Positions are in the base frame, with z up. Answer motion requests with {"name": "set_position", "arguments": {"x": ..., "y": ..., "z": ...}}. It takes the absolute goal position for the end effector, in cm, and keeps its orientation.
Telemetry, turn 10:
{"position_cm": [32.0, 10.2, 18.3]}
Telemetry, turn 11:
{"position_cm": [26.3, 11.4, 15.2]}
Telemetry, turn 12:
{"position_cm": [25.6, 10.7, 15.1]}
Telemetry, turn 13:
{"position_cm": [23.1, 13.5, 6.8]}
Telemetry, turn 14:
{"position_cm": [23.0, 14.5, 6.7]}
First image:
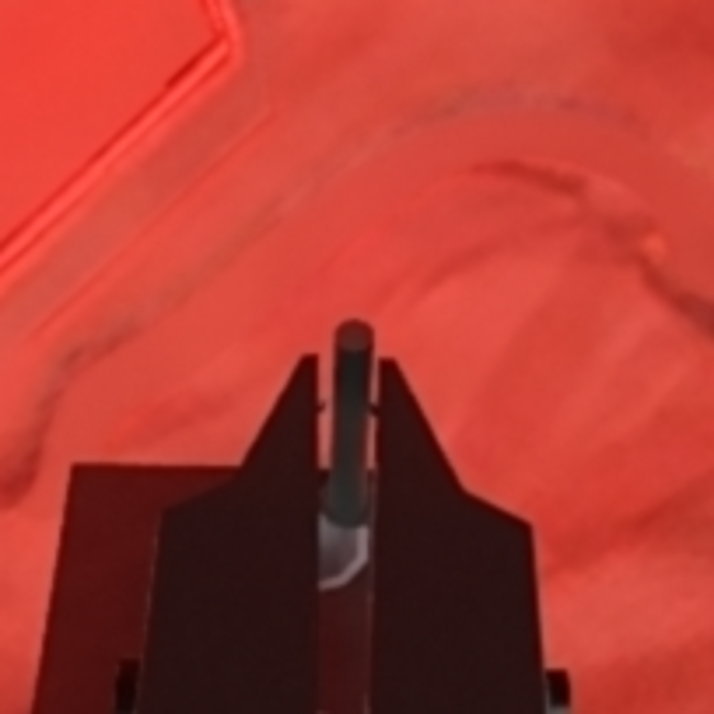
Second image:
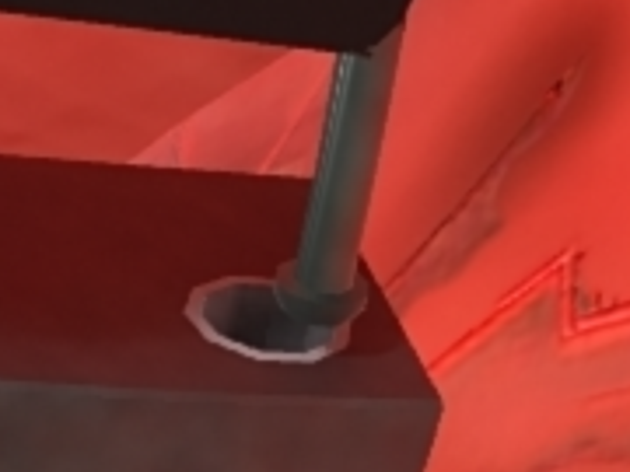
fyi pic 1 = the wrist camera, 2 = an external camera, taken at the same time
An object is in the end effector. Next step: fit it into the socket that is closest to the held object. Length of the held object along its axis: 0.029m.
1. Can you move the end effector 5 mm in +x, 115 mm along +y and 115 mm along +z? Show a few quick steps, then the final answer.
Now at [23.0, 14.5, 6.7]
Move by [0.5, 11.5, 11.5]
x: 23.0 + 0.5 = 23.5
y: 14.5 + 11.5 = 26.0
z: 6.7 + 11.5 = 18.2
Final answer: {"name": "set_position", "arguments": {"x": 23.5, "y": 26.0, "z": 18.2}}
